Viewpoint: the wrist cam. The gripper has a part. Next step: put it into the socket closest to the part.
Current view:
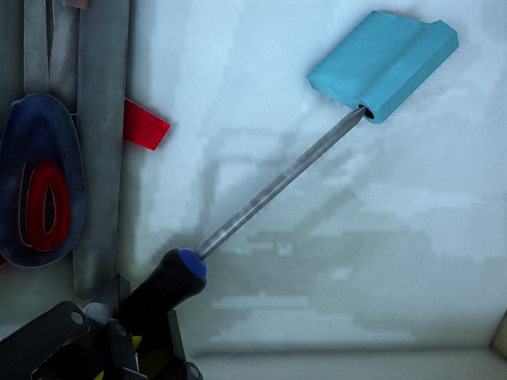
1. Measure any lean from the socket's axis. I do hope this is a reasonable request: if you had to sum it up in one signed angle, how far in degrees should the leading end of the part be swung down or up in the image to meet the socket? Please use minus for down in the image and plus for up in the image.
+2°

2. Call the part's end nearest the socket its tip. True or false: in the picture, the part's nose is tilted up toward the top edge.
False

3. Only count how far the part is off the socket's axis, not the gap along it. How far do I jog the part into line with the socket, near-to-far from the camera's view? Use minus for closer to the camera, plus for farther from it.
+4.6 mm

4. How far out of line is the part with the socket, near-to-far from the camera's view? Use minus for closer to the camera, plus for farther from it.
-4.6 mm

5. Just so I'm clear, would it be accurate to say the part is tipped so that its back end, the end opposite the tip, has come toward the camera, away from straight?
No

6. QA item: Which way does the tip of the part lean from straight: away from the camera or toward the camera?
The tip leans 4° toward the camera.
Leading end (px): (365, 107)
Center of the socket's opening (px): (366, 111)
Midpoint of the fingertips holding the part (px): (133, 305)
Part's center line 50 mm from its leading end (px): (283, 183)
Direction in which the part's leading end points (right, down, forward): [0.73, -0.68, -0.06]

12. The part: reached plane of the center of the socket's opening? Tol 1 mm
Yes
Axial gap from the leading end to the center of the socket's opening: 0.3 mm
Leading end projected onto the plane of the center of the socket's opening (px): (366, 106)
